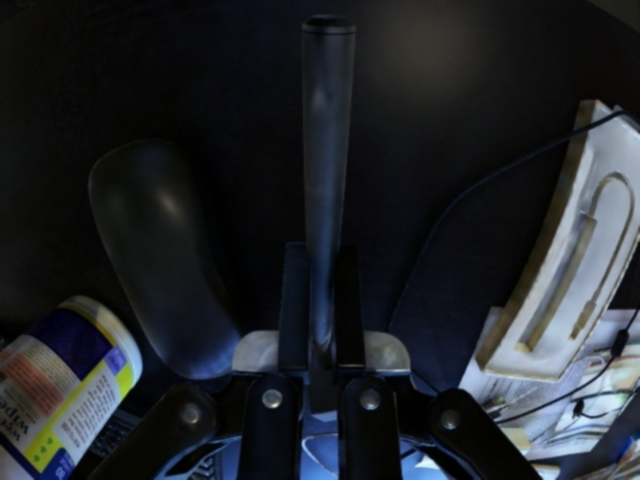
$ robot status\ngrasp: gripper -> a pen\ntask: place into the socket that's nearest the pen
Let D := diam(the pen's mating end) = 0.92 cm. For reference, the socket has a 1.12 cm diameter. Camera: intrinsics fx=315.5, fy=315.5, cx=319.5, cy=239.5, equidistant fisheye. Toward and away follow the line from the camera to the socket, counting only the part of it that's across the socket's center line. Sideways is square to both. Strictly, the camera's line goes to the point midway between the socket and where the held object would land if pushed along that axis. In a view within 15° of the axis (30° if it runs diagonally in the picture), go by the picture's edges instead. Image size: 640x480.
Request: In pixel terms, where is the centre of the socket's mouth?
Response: (324, 359)
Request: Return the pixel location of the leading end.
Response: (319, 352)
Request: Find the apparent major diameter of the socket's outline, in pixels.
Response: 23 px
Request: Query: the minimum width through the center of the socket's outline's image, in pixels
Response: 22 px
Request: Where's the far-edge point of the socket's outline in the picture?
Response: (319, 349)
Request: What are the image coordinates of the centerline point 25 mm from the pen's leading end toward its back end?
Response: (320, 329)
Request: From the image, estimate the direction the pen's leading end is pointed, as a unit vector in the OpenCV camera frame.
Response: [-0.01, 0.68, 0.74]
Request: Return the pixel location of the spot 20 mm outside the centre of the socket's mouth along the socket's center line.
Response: (318, 346)
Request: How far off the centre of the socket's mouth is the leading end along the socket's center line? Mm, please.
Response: 2.8 mm
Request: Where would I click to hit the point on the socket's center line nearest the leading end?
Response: (324, 357)
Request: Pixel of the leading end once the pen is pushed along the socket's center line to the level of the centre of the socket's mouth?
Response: (320, 354)
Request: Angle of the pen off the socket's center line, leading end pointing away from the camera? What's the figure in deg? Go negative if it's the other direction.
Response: -0.7
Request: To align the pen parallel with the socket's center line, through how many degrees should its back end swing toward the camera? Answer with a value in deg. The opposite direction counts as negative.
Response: 0.7
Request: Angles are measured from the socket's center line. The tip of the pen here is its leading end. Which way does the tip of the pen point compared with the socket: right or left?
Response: Left
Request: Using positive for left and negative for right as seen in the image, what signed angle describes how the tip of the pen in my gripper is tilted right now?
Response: 10.8°
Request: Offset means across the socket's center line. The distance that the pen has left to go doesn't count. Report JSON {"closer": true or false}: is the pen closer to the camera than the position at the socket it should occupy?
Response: {"closer": false}
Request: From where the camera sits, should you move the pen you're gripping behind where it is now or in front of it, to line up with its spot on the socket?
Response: In front
